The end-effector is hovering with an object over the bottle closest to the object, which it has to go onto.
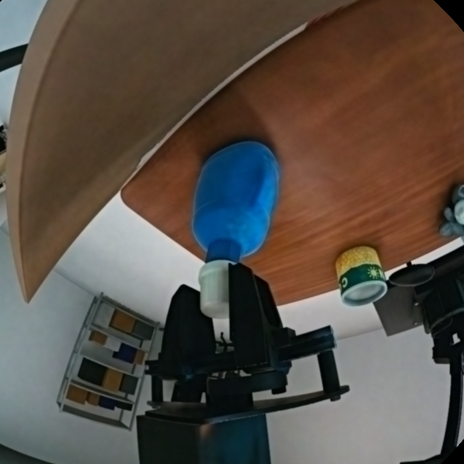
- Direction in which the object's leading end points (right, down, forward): [0.03, -0.68, 0.73]
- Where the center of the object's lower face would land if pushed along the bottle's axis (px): (222, 267)
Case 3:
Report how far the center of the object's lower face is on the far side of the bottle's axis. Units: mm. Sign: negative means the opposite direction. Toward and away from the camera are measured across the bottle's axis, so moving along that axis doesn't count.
0
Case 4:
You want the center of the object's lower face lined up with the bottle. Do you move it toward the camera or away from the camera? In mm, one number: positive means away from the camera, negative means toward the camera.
0
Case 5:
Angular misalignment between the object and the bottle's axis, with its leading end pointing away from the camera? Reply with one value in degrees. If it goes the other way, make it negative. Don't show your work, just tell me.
6.0
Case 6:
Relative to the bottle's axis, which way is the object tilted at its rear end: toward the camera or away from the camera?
Toward
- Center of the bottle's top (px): (221, 267)
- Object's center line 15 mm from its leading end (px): (221, 296)
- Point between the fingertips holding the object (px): (218, 287)
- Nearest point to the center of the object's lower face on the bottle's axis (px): (220, 273)
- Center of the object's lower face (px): (221, 273)
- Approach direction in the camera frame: [0.16, -0.74, 0.65]
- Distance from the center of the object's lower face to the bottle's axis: 1 mm
